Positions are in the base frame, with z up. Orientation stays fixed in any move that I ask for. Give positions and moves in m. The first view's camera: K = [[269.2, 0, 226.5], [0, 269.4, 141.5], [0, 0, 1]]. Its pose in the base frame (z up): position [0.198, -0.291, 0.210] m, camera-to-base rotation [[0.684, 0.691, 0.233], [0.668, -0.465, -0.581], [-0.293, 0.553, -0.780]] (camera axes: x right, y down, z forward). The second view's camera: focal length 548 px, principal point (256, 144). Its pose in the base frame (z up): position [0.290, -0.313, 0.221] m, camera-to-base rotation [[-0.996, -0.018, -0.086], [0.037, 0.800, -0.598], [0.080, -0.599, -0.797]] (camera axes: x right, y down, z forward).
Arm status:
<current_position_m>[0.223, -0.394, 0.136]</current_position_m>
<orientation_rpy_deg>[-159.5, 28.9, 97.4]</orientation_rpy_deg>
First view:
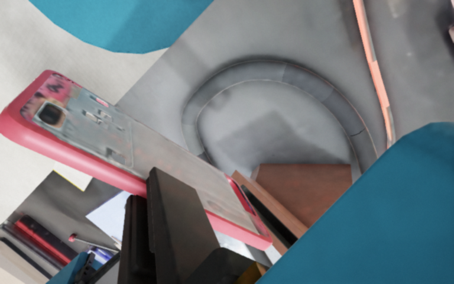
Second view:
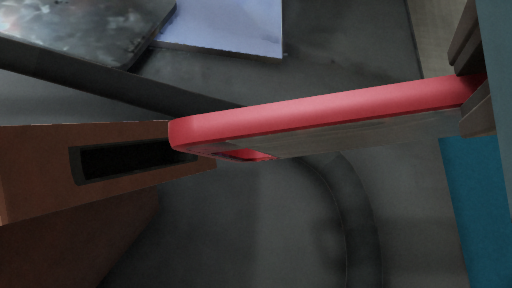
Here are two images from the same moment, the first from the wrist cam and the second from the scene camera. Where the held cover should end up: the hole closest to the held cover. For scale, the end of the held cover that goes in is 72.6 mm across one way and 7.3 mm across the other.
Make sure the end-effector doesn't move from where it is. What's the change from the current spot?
[0.000, 0.000, 0.000]
